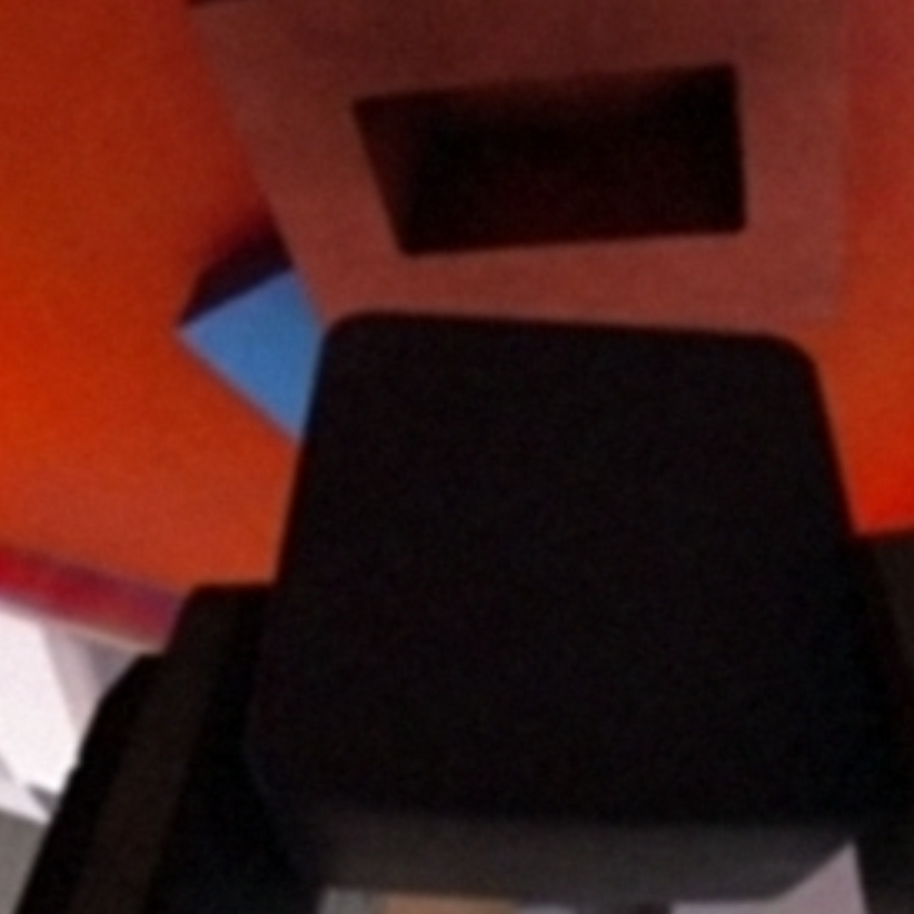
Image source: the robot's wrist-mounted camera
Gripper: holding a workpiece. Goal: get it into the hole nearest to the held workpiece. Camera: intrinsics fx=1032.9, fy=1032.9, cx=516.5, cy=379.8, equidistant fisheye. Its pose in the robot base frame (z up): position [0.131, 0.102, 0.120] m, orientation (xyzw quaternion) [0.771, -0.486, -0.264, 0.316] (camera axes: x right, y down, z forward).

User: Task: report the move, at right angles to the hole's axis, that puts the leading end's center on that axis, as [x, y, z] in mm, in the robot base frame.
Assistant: [0.5, 3.6, 0.0]

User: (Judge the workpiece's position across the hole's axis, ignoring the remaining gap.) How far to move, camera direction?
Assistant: 1.7 mm toward the camera.

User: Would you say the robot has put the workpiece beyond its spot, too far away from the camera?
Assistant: Yes

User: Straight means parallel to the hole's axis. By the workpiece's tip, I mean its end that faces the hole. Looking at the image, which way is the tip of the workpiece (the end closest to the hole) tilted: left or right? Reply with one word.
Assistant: left

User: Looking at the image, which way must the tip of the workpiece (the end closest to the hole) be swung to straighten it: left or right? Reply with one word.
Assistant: right

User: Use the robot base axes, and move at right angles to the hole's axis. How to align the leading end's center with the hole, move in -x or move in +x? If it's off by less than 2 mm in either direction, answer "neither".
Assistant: neither

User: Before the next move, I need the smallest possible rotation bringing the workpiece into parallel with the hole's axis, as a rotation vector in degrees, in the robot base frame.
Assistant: [-4, -3, 0]

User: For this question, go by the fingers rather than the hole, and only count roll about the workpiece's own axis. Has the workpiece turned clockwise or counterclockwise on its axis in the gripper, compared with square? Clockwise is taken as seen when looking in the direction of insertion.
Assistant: clockwise

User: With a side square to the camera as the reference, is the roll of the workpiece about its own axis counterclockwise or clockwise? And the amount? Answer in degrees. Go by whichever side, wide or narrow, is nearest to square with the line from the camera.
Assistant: clockwise, 7°

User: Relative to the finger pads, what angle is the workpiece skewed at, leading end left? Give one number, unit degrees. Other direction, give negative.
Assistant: 0

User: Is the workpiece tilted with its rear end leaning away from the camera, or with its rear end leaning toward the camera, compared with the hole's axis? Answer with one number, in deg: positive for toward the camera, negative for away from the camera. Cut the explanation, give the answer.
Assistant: 1

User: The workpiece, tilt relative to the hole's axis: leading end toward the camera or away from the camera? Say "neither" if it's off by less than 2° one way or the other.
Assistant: neither

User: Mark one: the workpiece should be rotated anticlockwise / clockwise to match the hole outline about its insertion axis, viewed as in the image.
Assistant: anticlockwise

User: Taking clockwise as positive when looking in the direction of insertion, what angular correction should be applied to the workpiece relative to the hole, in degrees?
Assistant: -15°
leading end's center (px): [560, 403]
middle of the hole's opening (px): [554, 166]
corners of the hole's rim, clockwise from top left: [347, 100], [737, 59], [748, 232], [401, 257]
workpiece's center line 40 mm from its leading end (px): [566, 829]
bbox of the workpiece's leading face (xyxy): [335, 300, 803, 486]
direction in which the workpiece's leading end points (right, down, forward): [0.01, -0.74, 0.68]
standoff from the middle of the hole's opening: 33.7 mm
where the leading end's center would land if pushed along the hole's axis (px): [580, 180]
